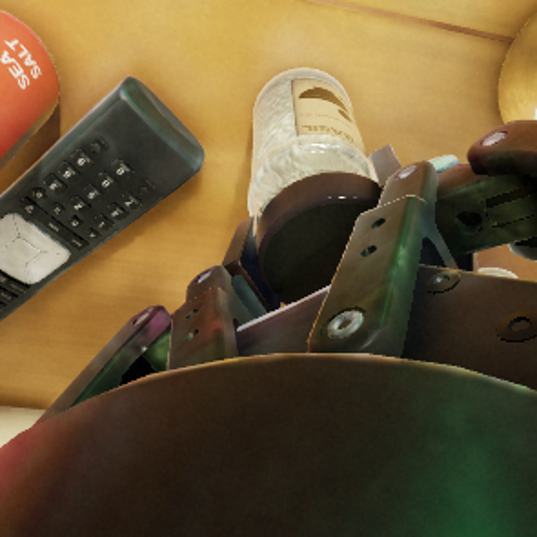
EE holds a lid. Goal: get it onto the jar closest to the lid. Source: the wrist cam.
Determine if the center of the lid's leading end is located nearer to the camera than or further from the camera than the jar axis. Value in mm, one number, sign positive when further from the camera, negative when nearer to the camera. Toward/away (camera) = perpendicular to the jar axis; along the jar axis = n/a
+1
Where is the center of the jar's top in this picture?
(314, 205)
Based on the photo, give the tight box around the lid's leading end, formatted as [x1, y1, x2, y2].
[256, 171, 402, 287]
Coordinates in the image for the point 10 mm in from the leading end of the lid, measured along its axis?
(333, 255)
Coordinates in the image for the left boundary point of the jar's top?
(249, 216)
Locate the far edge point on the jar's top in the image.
(322, 255)
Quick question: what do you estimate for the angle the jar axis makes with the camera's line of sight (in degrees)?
34°
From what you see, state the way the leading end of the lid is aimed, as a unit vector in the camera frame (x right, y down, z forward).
[-0.05, -0.61, 0.79]
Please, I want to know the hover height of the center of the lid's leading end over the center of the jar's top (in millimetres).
16 mm
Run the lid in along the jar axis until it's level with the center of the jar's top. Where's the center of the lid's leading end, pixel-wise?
(324, 205)
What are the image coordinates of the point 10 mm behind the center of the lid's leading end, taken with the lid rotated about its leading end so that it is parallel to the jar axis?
(332, 255)
